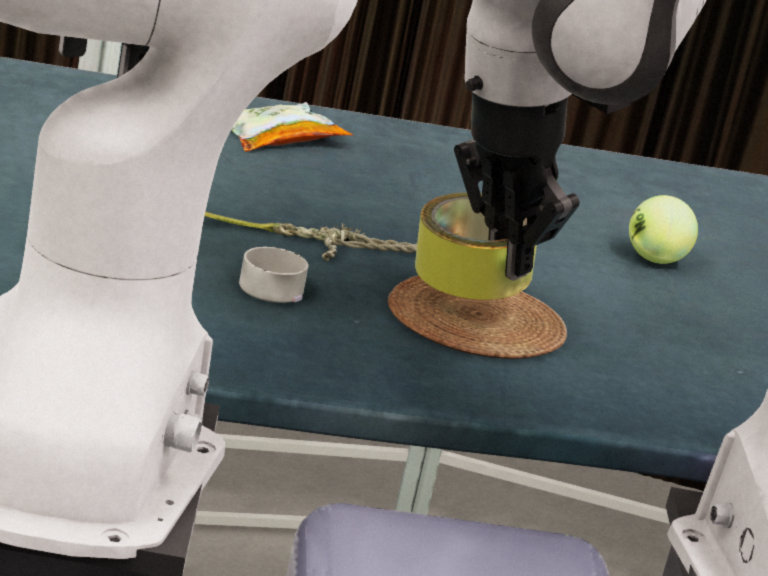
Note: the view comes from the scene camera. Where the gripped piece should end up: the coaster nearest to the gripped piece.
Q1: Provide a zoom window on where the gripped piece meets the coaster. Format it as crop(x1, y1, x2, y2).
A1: crop(350, 70, 680, 400)
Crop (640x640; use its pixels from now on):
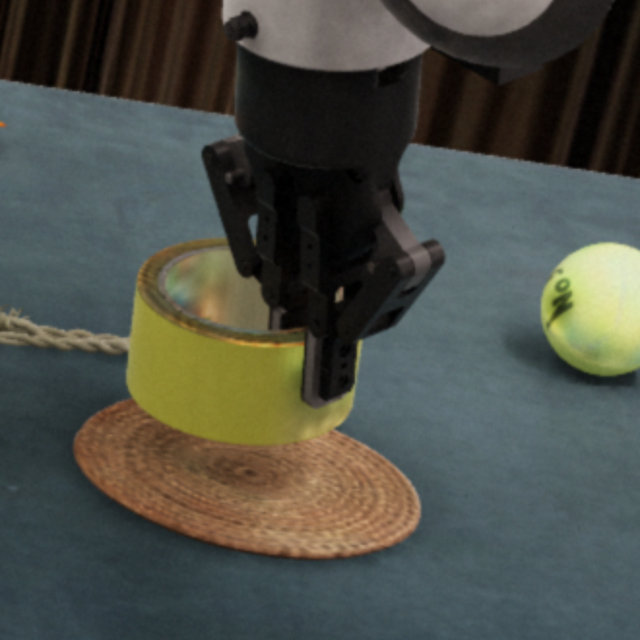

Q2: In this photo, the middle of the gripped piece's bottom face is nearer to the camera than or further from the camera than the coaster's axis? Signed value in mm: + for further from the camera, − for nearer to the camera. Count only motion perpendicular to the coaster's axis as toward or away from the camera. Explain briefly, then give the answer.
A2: Bottom at x=239, y=389, coaster at x=247, y=469
Gap along the axis ≈ 29.6 mm
Pushed straight on, it lands at x=225, y=449
Its miss has a component of 14.7 px further from the camera
Scale that way ≈ 0.89 px/mm
Offset = 14.7 / 0.89 = 16.5 mm
Final answer: +16.5

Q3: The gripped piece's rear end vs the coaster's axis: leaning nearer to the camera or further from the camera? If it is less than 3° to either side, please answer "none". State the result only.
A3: Nearer

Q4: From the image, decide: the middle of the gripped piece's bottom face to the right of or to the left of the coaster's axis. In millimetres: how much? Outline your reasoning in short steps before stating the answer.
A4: Bottom at x=239, y=389, coaster at x=247, y=469
Gap along the axis ≈ 29.6 mm
Pushed straight on, it lands at x=225, y=449
Its miss has a component of 25.9 px to the left
Scale that way ≈ 2.26 px/mm
Offset = 25.9 / 2.26 = 11.5 mm
Final answer: 11.5 mm left

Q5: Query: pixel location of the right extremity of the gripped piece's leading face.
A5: x=352, y=406

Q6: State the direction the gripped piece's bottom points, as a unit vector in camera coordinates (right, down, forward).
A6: [-0.09, 0.87, 0.49]

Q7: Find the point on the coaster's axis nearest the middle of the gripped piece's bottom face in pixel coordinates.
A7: x=261, y=408

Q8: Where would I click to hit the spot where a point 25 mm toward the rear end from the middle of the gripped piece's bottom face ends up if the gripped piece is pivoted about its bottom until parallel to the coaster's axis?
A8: x=251, y=337
